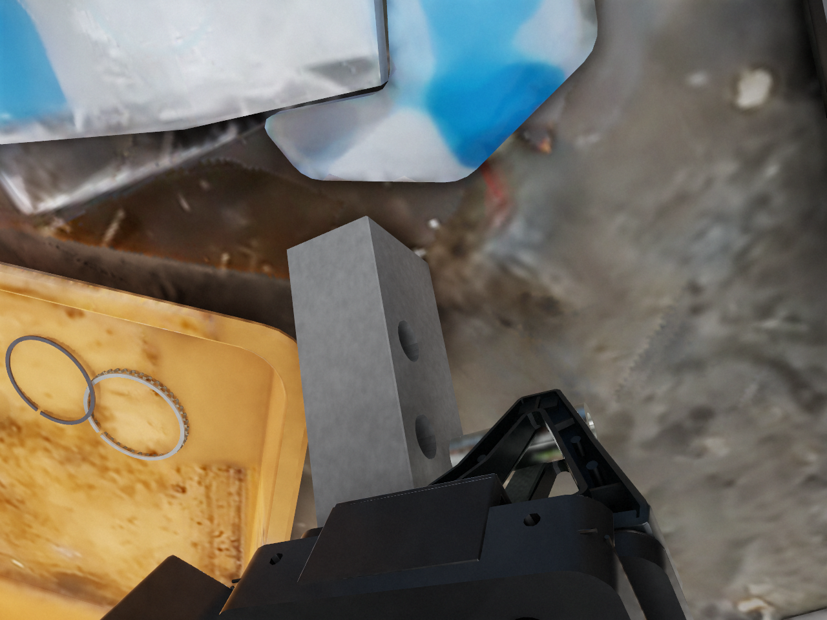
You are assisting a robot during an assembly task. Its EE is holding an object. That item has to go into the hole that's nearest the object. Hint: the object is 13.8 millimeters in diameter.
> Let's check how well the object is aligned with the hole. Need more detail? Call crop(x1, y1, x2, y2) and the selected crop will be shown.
crop(380, 340, 600, 560)
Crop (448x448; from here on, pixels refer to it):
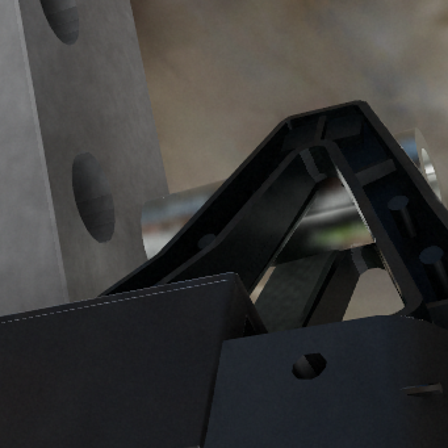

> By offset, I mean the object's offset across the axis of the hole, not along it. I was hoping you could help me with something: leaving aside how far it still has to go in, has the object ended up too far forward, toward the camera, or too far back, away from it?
back

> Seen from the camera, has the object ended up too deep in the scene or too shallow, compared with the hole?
Too deep

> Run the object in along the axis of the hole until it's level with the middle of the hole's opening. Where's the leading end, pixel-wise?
(113, 257)

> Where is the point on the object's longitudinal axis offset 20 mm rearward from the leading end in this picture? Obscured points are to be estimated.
(284, 213)

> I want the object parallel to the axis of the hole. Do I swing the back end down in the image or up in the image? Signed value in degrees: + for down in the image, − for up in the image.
0

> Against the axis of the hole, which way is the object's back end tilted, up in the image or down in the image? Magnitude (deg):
0°

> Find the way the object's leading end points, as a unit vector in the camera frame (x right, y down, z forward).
[-0.88, 0.32, 0.34]

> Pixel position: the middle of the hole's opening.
(93, 196)

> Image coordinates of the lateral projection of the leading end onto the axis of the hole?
(141, 183)

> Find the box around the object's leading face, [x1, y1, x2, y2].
[141, 200, 179, 291]

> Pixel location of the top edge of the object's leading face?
(148, 199)

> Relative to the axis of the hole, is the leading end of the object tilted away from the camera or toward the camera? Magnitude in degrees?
1° toward

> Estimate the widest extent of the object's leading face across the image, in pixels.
93

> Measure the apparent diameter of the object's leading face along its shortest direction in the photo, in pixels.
31

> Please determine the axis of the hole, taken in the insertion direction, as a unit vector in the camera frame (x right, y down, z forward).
[-0.88, 0.31, 0.36]

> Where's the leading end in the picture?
(160, 245)

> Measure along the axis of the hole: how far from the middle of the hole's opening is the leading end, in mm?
8.1 mm

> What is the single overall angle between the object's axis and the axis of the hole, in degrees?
1
